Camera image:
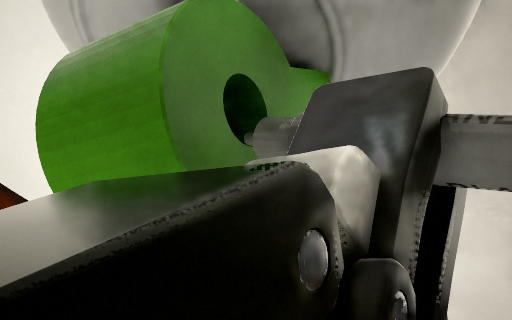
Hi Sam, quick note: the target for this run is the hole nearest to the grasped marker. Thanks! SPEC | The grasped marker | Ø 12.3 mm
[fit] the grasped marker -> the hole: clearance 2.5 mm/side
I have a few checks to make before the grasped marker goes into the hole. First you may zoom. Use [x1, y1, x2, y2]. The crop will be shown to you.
[110, 10, 370, 270]
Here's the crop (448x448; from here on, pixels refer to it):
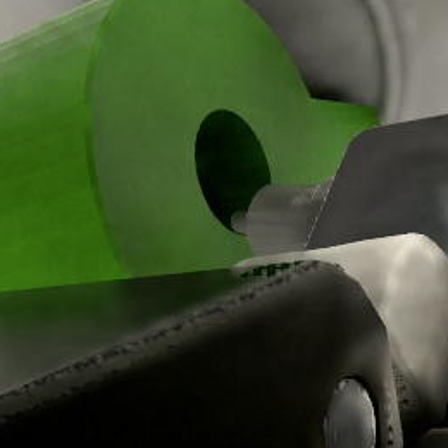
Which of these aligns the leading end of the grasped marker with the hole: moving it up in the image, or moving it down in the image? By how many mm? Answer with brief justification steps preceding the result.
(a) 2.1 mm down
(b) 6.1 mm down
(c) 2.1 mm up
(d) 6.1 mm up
Leading end at (233, 221), hole at (235, 172)
Gap along the axis ≈ 3.3 mm
Pushed straight in, it lands at (212, 226)
Its miss has a component of 47.2 px down in the image
Scale that way ≈ 7.69 px/mm
Offset = 47.2 / 7.69 = 6.1 mm
So: d
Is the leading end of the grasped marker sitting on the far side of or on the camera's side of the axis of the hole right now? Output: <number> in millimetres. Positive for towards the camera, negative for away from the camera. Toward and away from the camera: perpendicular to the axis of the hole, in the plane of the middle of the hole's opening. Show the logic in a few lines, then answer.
Leading end at (233, 221), hole at (235, 172)
Gap along the axis ≈ 3.3 mm
Pushed straight in, it lands at (212, 226)
Its miss has a component of 35.2 px towards the camera
Scale that way ≈ 4.38 px/mm
Offset = 35.2 / 4.38 = 8.0 mm
So: 8.0
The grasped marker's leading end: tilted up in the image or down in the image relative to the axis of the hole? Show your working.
Leading end at (233, 221)
10 mm back along its center line: (294, 225)
If it were straight, that would be at (300, 205)
The difference has a component of 16.8 px down in the image
At about 8.42 px/mm, that's 16.8 / 8.42 = 2.0 mm
Its rear end leans asin(2.0 / 10) = 12° that way, so its leading end points up in the image
So: up
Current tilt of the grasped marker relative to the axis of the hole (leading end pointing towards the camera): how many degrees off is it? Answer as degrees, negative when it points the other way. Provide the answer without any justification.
-11
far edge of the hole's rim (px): (268, 165)
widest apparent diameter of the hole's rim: 129 px
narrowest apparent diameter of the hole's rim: 72 px
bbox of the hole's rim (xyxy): [195, 109, 271, 235]
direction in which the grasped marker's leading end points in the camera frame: [-0.73, -0.07, 0.68]
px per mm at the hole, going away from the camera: 4.2
